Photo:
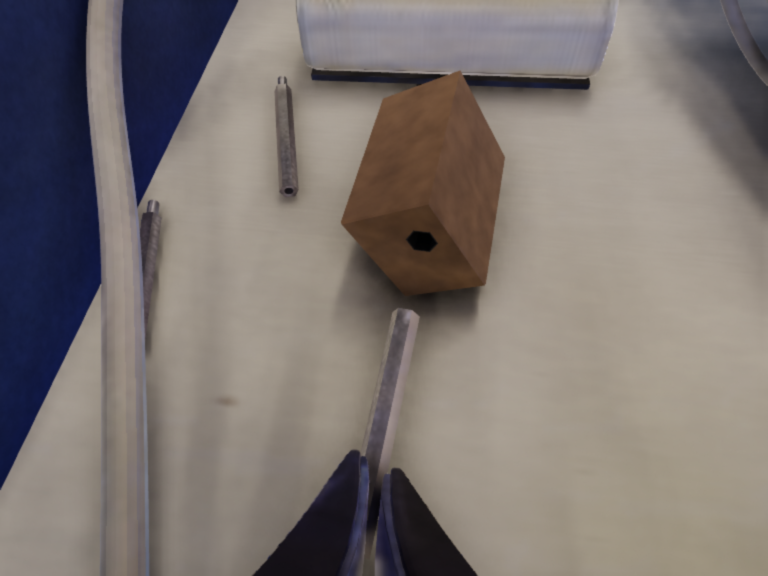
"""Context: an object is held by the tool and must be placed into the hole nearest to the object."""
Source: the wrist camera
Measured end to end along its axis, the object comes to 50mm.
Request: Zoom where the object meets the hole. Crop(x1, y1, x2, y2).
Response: crop(250, 110, 600, 460)
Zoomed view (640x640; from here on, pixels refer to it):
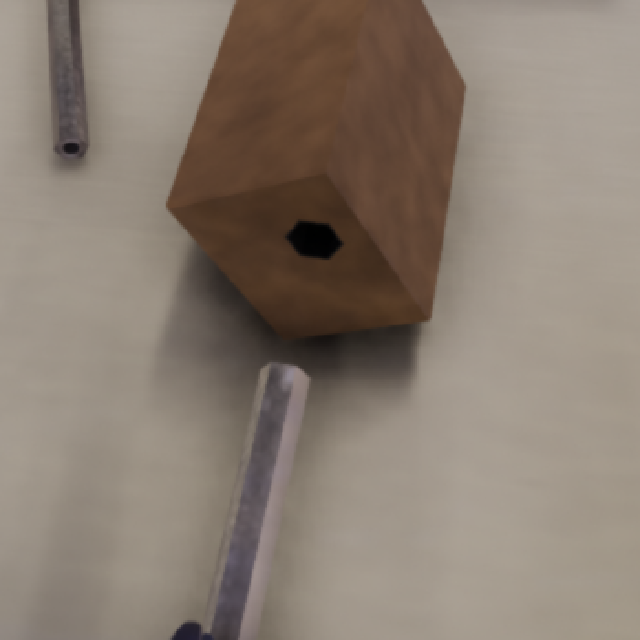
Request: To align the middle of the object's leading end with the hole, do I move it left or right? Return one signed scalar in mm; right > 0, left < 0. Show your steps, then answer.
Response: Leading end at [285, 373], hole at [314, 240]
Gap along the axis ≈ 18.1 mm
Pushed straight in, it lands at [316, 243]
Its miss has a component of 2.5 px right
Scale that way ≈ 8.51 px/mm
Offset = 2.5 / 8.51 = 0.3 mm
Final answer: -0.3
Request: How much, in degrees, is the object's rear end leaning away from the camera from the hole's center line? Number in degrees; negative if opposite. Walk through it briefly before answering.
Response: Leading end at [285, 373]
20 mm back along its center line: [246, 554]
If it were straight, that would be at [245, 546]
The difference has a component of 9.5 px farther from the camera
At about 3.42 px/mm, that's 9.5 / 3.42 = 2.8 mm
Its rear end leans asin(2.8 / 20) = 8° that way, so its leading end points closer to the camera
Final answer: 8
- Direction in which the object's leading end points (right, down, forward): [0.21, -0.89, 0.40]
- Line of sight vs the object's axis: 69°
